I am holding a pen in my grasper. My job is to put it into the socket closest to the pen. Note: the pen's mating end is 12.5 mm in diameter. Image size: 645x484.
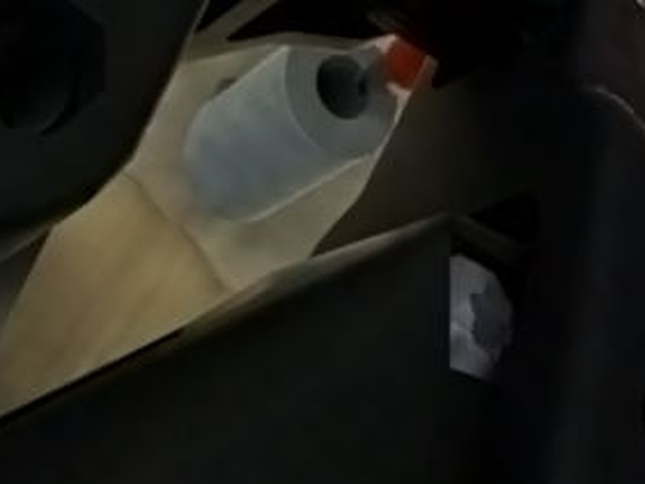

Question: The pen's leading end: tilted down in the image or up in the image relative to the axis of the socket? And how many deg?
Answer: 4 degrees up
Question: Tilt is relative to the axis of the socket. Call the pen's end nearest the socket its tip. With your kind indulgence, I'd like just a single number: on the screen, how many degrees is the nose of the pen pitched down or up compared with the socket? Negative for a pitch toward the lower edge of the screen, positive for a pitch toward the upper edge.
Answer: +4°
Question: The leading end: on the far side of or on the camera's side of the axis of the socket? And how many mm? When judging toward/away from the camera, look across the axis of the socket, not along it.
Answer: 0 mm
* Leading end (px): (360, 87)
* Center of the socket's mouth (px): (343, 85)
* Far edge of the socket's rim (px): (364, 72)
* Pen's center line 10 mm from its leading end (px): (391, 71)
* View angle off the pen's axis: 39 degrees
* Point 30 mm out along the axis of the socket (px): (437, 22)
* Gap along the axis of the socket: 4 mm
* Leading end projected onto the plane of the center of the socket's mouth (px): (349, 95)
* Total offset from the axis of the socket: 2 mm
